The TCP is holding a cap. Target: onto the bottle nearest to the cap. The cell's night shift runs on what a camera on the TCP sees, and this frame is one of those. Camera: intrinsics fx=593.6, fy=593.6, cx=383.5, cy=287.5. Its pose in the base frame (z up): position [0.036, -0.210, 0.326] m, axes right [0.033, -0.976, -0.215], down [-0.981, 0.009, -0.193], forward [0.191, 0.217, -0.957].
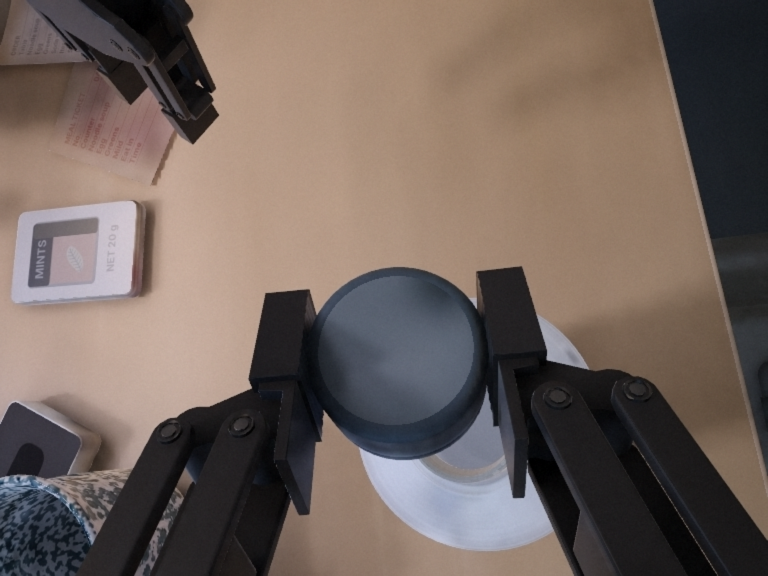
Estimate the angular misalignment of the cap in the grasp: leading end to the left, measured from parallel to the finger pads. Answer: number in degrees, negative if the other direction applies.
0
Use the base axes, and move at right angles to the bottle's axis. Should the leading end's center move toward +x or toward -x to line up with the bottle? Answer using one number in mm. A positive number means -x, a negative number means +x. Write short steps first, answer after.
Move to the right ≈ 9.2 mm, along [0.03, -1.00, 0.00]
Move toward the bottom of the picture ≈ 8.7 mm, along [-1.00, -0.03, 0.00]
x: 9.2 × 0.03 + 8.7 × -1.0 = -8.4 mm
Final answer: 8.4
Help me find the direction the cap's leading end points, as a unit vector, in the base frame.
[-0.23, 0.09, -0.97]
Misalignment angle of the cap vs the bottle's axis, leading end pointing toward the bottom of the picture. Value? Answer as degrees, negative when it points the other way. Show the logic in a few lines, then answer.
Leading end at (404, 376)
10 mm back along its center line: (399, 360)
If it were straight, that would be at (393, 373)
The difference has a component of 13.0 px toward the top of the picture
At about 5.83 px/mm, that's 13.0 / 5.83 = 2.2 mm
Its back end leans asin(2.2 / 10) = 13° that way, so its leading end points toward the bottom of the picture
Final answer: 13
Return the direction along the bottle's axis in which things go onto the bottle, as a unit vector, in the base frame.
[0.00, 0.00, -1.00]
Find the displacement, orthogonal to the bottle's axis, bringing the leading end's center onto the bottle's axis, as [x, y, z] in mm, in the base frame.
[-8.4, -9.5, 0.0]
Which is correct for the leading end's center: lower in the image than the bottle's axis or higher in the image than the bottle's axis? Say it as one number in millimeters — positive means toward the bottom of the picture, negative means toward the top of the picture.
-8.7
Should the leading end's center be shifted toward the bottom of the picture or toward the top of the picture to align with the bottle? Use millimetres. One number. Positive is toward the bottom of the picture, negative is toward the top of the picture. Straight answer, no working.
8.7
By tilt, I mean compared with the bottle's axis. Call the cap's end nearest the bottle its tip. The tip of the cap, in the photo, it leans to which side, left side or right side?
left
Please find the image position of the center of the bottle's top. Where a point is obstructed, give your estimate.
(462, 422)
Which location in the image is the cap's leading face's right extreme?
(486, 377)
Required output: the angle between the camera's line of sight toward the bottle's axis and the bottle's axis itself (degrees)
5 degrees
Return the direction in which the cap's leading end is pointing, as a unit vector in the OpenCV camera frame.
[0.12, 0.41, 0.90]
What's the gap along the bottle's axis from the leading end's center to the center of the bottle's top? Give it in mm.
Unclear when looking along the axis: about 7 to 21 mm. A side view would settle it.
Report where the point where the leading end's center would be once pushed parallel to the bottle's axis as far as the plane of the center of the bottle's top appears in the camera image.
(418, 380)
